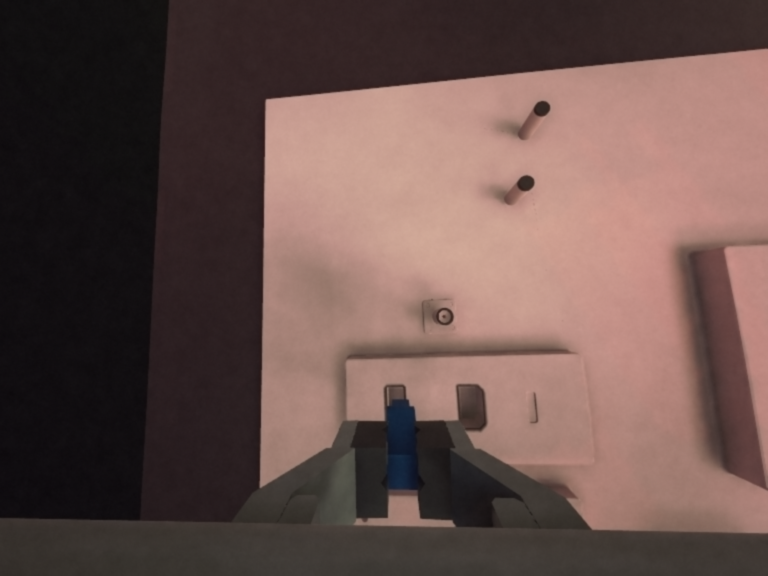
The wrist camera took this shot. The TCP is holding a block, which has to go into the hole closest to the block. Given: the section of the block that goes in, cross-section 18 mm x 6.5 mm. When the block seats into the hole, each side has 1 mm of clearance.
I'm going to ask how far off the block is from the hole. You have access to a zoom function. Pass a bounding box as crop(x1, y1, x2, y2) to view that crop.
crop(290, 340, 480, 530)
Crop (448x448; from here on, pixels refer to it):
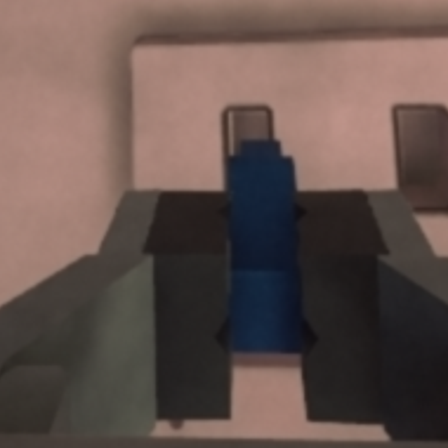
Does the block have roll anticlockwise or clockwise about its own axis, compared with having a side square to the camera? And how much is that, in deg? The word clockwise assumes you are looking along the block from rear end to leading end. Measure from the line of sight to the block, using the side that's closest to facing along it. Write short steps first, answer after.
Across its leading end, its midline runs from [243, 195] to [282, 194]
Square to the camera, that would run from [243, 195] to [282, 194]
So it's rolled about 0°
Answer: 0 degrees
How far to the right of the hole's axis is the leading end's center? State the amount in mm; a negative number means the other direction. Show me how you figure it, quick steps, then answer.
Leading end at [262, 195], hole at [249, 160]
Gap along the axis ≈ 30.2 mm
Pushed straight in, it lands at [263, 132]
Its miss has a component of 12.6 px to the right
Scale that way ≈ 4.74 px/mm
Offset = 12.6 / 4.74 = 2.7 mm
Answer: 2.7
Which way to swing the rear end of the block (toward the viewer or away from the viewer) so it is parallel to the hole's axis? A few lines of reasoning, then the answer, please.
If it were straight, the block would be seen about 23° from end-on
It's seen about 27° from end-on
Its rear end leans 27 - 23 = 4° away from the viewer, so its leading end points toward the viewer
Answer: toward
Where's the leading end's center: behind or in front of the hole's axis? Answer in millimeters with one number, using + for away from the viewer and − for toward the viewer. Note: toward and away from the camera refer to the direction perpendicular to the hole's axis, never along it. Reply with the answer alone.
-6.0
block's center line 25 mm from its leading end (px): [267, 305]
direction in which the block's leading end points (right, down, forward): [0.05, 0.02, 1.00]
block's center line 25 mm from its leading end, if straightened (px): [261, 288]
